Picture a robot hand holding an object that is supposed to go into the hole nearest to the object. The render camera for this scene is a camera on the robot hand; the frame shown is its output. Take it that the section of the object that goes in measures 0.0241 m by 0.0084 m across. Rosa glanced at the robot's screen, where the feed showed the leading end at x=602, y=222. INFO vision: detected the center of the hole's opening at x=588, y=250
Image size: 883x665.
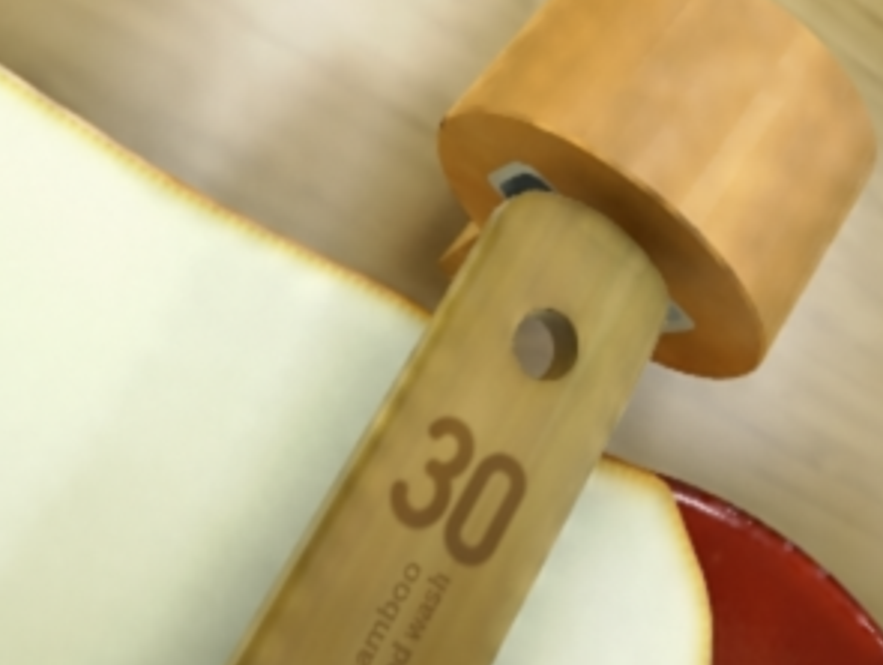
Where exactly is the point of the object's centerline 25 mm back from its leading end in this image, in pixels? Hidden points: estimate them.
x=496, y=406
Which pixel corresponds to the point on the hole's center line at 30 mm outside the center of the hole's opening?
x=451, y=437
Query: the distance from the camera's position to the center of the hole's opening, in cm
15.9 cm
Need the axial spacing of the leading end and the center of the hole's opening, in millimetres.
2 mm
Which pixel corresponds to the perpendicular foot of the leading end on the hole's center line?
x=579, y=262
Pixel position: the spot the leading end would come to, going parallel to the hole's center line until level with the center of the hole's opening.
x=612, y=209
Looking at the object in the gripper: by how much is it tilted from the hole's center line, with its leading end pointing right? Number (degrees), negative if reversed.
-5.9
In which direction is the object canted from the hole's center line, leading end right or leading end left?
Left
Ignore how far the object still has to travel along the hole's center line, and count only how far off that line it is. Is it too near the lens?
Yes
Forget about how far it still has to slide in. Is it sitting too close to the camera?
Yes
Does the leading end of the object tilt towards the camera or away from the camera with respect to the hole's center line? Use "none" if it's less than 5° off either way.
none
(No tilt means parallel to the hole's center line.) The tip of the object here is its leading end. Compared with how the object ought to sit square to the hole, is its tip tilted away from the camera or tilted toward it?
Toward it
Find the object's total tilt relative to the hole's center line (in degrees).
6.7°
